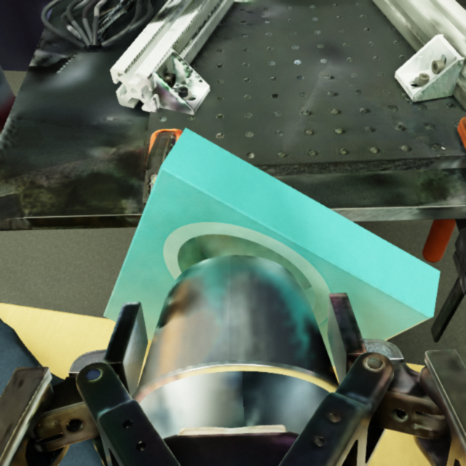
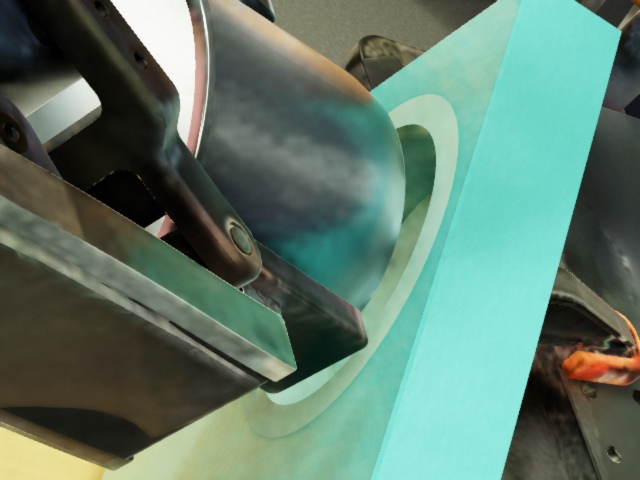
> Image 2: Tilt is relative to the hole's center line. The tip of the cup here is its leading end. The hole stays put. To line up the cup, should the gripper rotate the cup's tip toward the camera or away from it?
Rotate the tip 19.7° toward the camera.
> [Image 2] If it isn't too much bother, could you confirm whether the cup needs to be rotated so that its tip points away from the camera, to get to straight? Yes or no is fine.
No
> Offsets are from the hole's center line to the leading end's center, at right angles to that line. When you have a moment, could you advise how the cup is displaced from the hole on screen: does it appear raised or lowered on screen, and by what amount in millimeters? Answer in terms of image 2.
Raised, 5 mm
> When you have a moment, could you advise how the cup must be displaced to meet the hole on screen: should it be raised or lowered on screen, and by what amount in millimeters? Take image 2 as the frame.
Lowered, 5 mm
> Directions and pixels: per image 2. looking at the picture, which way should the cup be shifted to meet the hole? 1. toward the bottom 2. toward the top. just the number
1
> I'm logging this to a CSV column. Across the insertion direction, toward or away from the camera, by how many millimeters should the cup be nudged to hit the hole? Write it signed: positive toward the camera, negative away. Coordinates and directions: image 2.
-5
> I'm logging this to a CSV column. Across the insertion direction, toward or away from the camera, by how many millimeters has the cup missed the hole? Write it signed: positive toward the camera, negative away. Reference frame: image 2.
5
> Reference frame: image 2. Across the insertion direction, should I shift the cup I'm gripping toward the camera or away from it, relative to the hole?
I should shift it away from the camera.
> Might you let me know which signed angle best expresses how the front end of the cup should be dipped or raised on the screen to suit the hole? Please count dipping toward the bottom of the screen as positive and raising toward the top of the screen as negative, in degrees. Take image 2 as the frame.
+10.0°
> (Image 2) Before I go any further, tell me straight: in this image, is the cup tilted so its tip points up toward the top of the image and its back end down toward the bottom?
Yes
